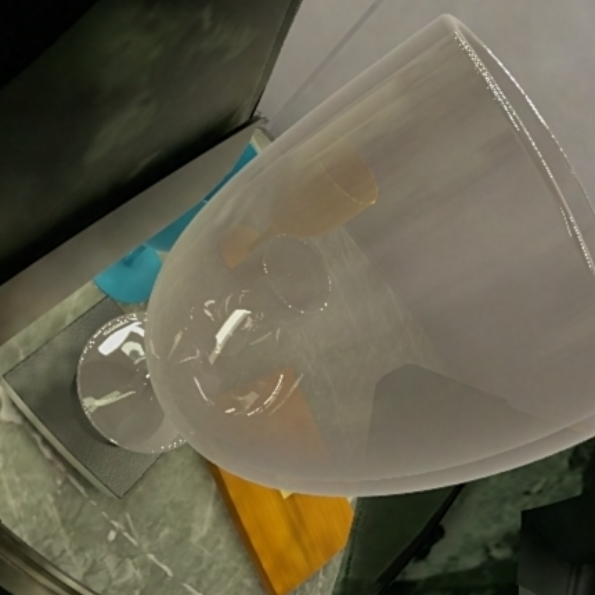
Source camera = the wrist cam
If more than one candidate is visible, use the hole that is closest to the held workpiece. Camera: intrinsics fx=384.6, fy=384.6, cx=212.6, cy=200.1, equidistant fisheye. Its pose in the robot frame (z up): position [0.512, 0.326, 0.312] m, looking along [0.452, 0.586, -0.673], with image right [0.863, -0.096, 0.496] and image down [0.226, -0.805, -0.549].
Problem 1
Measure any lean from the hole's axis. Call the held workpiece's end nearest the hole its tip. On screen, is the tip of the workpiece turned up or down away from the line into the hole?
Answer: up

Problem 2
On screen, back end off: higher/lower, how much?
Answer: Lower, 3.0°

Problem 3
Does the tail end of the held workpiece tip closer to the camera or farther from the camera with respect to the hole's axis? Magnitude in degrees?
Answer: Closer, 4.3°

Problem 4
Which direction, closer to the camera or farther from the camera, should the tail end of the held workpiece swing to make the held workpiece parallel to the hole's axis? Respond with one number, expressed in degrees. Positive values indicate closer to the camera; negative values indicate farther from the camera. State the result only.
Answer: -4.3

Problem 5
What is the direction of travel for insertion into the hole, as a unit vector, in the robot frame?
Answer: [0.00, 0.00, -1.00]

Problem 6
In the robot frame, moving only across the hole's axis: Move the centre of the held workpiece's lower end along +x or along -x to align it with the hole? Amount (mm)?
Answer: +x, 14 mm

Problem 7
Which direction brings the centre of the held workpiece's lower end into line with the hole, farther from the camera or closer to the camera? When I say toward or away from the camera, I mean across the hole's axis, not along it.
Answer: Farther

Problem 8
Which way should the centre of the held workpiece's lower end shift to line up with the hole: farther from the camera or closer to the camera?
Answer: Farther

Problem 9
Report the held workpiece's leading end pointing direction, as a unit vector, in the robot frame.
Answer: [0.05, 0.08, -1.00]

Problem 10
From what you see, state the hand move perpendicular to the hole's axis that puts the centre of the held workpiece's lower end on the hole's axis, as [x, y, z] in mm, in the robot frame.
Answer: [13.9, 3.5, 0.0]

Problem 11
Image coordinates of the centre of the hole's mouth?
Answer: [119, 398]

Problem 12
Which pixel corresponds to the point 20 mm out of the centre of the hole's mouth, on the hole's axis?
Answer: [129, 395]

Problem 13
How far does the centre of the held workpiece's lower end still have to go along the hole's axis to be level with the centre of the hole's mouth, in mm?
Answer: Unclear at this size: roughly 79 to 108 mm. A closer look would settle it.

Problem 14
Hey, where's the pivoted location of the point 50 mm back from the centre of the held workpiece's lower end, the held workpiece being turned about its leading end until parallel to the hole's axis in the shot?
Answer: [199, 359]

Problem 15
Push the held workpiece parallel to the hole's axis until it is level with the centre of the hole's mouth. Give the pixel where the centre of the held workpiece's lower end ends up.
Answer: [100, 402]

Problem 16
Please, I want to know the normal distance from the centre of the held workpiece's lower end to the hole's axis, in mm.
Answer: 14 mm
